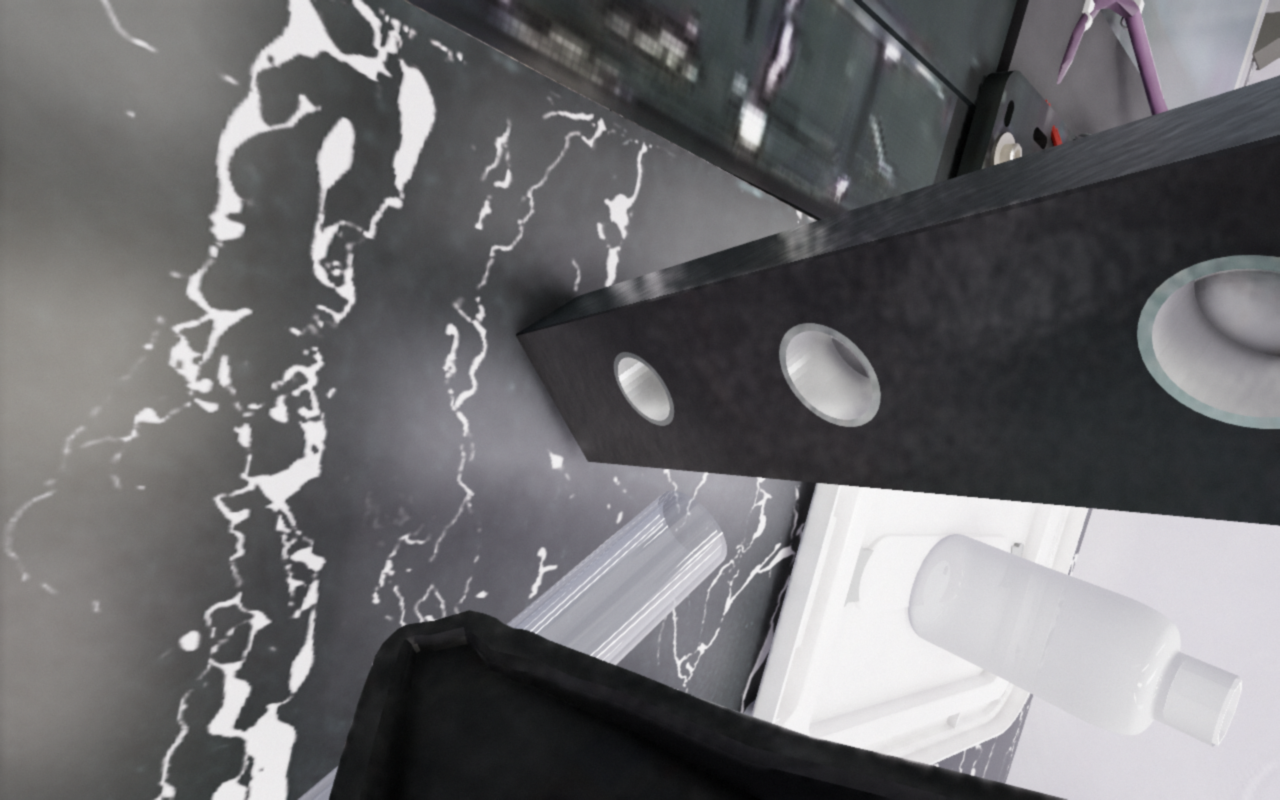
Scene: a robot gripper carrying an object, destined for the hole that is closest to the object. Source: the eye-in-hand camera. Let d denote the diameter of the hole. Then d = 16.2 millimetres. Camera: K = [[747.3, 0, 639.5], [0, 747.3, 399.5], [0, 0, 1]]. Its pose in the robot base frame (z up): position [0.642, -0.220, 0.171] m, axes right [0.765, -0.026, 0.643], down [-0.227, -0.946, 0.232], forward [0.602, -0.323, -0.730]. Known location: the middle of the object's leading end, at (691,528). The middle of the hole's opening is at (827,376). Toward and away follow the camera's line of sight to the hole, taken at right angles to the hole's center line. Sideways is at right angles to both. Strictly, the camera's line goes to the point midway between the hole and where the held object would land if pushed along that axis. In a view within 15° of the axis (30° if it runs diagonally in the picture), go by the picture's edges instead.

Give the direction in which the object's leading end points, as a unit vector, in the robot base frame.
[0.96, 0.26, -0.07]
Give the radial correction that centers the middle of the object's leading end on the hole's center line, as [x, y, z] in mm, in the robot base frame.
[-1.1, 3.2, -1.8]
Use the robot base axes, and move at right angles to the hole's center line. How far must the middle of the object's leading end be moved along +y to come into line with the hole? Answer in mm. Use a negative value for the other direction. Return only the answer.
3.2
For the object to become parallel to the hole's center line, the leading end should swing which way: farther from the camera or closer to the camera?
closer
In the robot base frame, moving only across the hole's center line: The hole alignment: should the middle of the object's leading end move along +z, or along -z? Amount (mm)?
1.8 mm -z
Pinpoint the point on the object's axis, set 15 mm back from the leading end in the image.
(614,597)
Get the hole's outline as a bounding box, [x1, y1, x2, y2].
[786, 330, 872, 419]
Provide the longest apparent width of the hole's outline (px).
104
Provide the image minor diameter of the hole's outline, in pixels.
67
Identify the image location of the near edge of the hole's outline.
(853,352)
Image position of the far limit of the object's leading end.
(674,541)
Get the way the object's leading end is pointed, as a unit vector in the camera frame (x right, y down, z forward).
[0.68, -0.49, 0.55]
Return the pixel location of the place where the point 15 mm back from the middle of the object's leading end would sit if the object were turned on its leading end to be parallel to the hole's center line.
(611,599)
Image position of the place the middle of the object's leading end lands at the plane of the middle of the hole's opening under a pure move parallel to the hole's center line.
(840,396)
